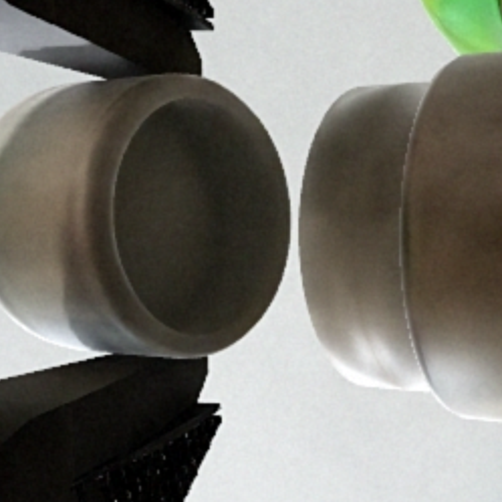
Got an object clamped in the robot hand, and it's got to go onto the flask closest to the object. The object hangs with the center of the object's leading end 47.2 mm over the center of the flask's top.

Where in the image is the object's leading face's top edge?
(207, 75)
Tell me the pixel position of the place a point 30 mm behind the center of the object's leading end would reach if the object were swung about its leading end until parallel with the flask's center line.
(105, 219)
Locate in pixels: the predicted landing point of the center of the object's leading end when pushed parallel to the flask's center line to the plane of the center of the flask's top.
(406, 217)
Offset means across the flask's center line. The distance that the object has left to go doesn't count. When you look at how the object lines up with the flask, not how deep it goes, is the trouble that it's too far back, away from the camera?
Yes
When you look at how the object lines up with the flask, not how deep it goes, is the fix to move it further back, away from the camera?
No
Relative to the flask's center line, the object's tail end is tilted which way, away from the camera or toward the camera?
away
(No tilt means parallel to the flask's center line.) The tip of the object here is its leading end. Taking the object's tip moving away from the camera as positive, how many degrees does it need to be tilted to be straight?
2°
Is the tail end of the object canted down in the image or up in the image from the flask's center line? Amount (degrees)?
up, 1°
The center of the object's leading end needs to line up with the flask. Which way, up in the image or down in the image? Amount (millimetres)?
down, 4 mm
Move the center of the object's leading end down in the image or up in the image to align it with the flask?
down
